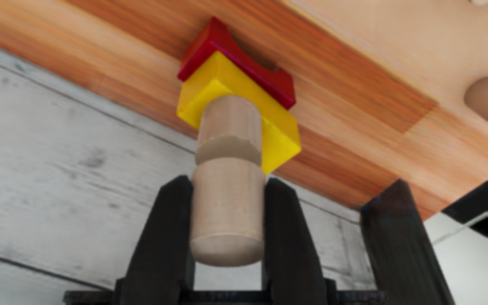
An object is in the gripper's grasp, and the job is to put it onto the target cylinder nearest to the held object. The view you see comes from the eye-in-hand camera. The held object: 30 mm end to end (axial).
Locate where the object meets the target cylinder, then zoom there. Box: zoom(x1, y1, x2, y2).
zoom(160, 90, 370, 300)
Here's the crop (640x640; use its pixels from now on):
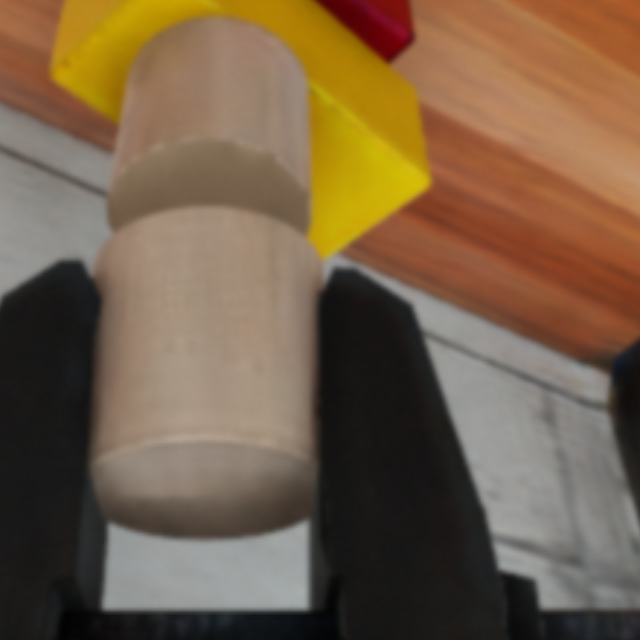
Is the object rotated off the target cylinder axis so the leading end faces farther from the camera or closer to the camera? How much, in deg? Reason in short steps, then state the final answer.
If it were straight, the object would be seen about 46° from end-on
It's seen about 57° from end-on
Its tail end leans 57 - 46 = 11° farther from the camera, so its leading end points closer to the camera
Answer: 11 degrees closer
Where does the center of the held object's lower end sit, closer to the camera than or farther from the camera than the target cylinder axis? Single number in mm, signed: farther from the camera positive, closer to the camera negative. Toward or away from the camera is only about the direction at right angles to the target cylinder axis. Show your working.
Leading end at (209, 270), target cylinder at (209, 217)
Gap along the axis ≈ 13.0 mm
Pushed straight on, it lands at (213, 202)
Its miss has a component of 15.2 px closer to the camera
Scale that way ≈ 5.36 px/mm
Offset = 15.2 / 5.36 = 2.8 mm
Answer: -2.8
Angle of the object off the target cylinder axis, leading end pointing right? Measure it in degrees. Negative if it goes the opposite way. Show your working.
Leading end at (209, 270)
30 mm back along its center line: (206, 495)
If it were straight, that would be at (196, 468)
The difference has a component of 11.6 px right
At about 9.12 px/mm, that's 11.6 / 9.12 = 1.3 mm
Its tail end leans asin(1.3 / 30) = 2° that way, so its leading end points left
Answer: -2
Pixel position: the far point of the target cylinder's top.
(204, 289)
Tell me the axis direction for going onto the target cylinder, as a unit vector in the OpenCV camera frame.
[0.01, -0.66, 0.75]
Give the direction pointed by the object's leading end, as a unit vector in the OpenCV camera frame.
[-0.01, -0.80, 0.61]
